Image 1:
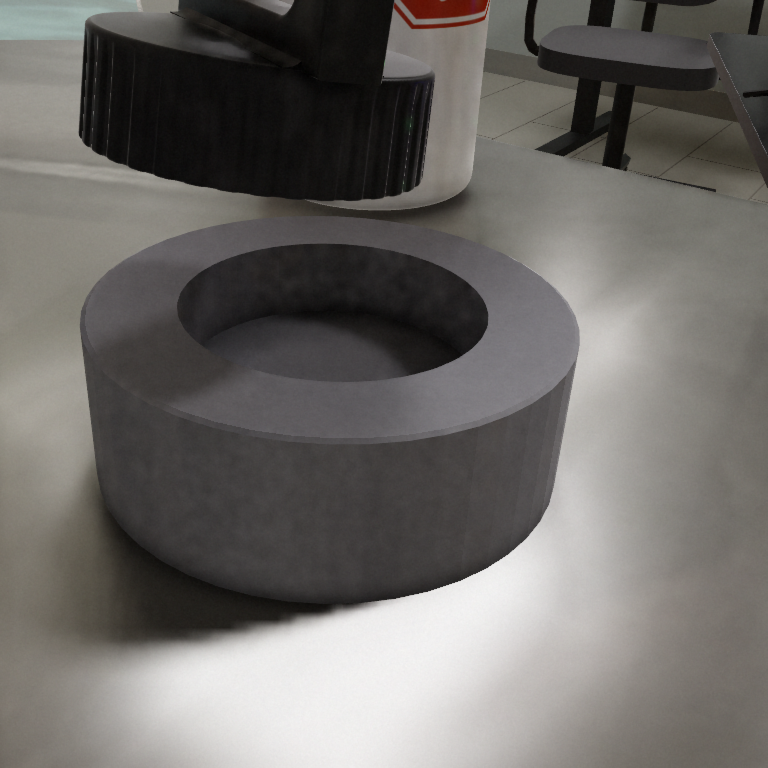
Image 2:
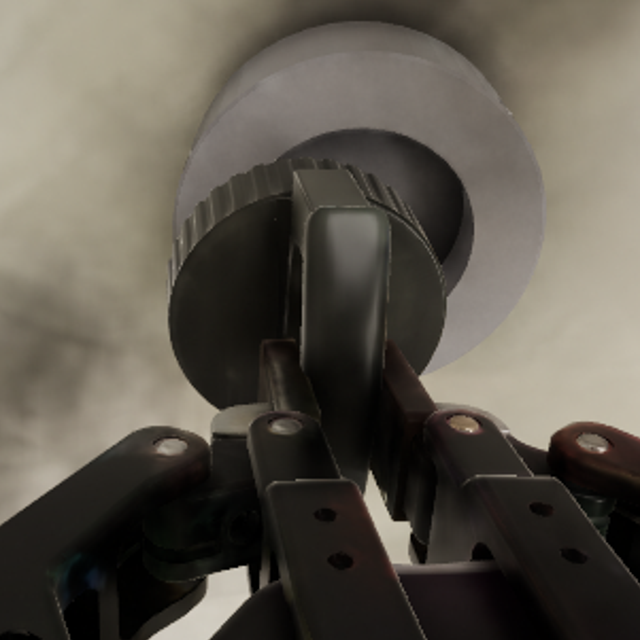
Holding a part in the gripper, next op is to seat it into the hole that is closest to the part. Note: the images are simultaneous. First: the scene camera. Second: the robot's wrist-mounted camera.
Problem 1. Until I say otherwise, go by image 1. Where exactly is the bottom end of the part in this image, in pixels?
x=255, y=154
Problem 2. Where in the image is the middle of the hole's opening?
x=334, y=303
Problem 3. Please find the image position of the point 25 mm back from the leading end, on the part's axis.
x=267, y=26
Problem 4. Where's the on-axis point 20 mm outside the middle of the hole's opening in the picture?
x=337, y=221
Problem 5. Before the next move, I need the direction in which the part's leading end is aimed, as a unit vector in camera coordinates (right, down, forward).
[-0.15, 0.90, 0.42]
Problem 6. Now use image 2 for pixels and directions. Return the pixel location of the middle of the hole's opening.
x=354, y=241
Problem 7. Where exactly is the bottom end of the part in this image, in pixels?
x=297, y=283
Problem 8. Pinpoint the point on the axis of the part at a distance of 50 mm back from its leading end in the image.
x=327, y=389
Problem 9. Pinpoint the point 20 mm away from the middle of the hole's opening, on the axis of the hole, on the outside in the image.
x=358, y=272
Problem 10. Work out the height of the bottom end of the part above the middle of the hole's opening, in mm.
35.3 mm
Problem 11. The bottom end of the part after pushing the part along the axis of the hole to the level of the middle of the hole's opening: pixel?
x=298, y=227
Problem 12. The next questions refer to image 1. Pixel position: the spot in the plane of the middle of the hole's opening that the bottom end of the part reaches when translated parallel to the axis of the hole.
x=256, y=308
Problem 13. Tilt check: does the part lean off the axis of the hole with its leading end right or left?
left
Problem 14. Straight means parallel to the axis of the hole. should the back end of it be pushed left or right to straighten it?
left
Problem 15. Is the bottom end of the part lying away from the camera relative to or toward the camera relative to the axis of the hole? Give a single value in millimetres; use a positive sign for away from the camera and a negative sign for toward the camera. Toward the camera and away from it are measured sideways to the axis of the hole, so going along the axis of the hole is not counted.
-3.3
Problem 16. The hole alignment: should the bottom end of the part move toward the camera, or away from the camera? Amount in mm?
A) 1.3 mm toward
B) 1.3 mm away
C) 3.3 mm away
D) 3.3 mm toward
C
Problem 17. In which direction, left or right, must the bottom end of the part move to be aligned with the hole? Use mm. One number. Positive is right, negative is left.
17.4
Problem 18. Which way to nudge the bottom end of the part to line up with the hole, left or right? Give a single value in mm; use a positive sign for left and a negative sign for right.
-17.4
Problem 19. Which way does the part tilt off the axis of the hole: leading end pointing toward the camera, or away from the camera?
toward
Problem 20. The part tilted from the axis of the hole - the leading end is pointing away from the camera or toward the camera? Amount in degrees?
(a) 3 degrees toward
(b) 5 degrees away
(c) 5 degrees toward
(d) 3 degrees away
c
